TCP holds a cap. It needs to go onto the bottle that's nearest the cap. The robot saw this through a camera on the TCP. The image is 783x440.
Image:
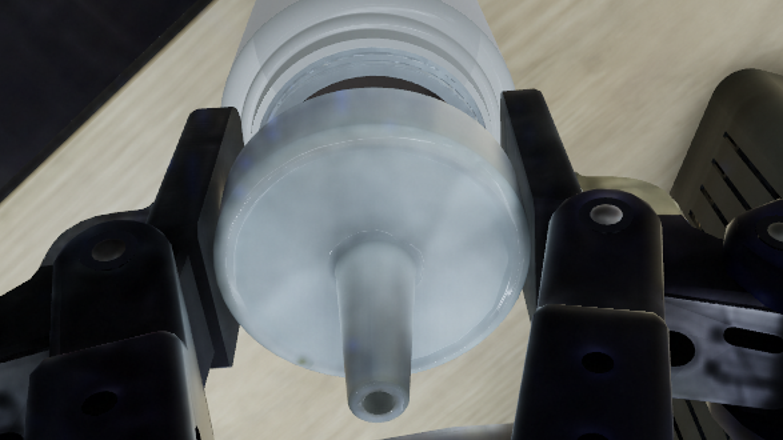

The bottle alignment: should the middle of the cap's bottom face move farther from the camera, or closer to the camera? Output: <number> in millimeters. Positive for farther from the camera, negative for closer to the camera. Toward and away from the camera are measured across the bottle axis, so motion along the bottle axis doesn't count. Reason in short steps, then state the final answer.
Leading end at x=374, y=219, bottle at x=375, y=171
Gap along the axis ≈ 14.2 mm
Pushed straight on, it lands at x=372, y=172
Its miss has a component of 0.9 px farther from the camera
Scale that way ≈ 5.99 px/mm
Offset = 0.9 / 5.99 = 0.2 mm
Final answer: -0.2
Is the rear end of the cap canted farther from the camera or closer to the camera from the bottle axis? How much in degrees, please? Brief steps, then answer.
If it were straight, the cap would be seen about 30° from end-on
It's seen about 34° from end-on
Its rear end leans 34 - 30 = 4° farther from the camera, so its leading end points closer to the camera
Final answer: 4° farther
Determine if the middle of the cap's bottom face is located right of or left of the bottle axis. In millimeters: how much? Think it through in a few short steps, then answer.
Leading end at x=374, y=219, bottle at x=375, y=171
Gap along the axis ≈ 14.2 mm
Pushed straight on, it lands at x=372, y=172
Its miss has a component of 2.4 px left
Scale that way ≈ 6.75 px/mm
Offset = 2.4 / 6.75 = 0.4 mm
Final answer: 0.4 mm left
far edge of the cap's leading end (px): x=379, y=331
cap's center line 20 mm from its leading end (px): x=376, y=316
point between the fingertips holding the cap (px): x=374, y=146
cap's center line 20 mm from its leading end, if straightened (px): x=378, y=304
